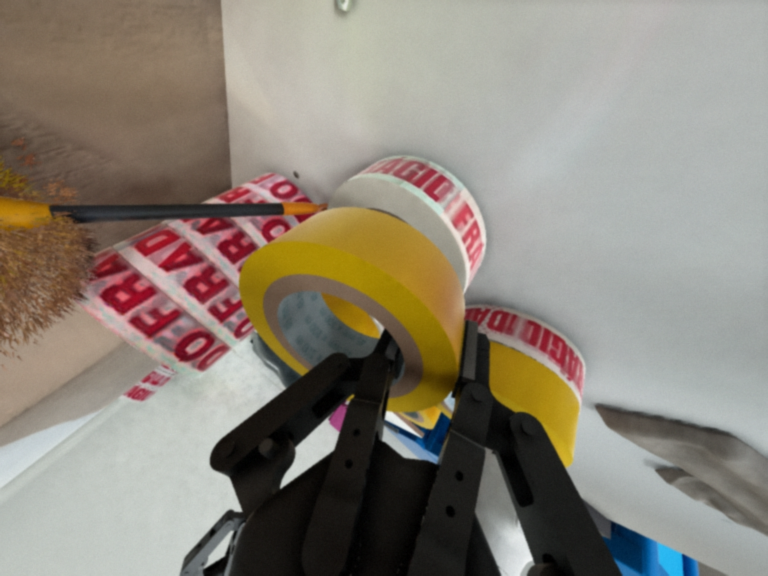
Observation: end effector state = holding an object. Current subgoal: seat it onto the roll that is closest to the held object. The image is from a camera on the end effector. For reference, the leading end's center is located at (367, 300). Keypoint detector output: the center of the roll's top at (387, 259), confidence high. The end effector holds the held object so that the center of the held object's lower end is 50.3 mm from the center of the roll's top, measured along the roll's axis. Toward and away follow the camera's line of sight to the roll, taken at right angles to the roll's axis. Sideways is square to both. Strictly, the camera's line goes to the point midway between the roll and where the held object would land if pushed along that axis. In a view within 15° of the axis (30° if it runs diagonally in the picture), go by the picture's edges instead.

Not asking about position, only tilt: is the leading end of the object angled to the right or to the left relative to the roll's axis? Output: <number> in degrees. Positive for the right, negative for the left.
-6
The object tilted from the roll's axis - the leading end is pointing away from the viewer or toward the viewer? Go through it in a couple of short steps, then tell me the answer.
If it were straight, the object would be seen about 64° from end-on
It's seen about 47° from end-on
Its back end leans 64 - 47 = 17° toward the viewer, so its leading end points away from the viewer
Answer: away
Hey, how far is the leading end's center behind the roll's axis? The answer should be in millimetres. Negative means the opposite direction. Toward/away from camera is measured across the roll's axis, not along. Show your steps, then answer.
Leading end at (367, 300), roll at (387, 259)
Gap along the axis ≈ 50.3 mm
Pushed straight on, it lands at (404, 258)
Its miss has a component of 13.5 px toward the viewer
Scale that way ≈ 0.75 px/mm
Offset = 13.5 / 0.75 = 18.0 mm
Answer: -18.0
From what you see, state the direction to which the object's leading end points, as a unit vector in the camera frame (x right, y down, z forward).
[0.35, -0.59, 0.73]
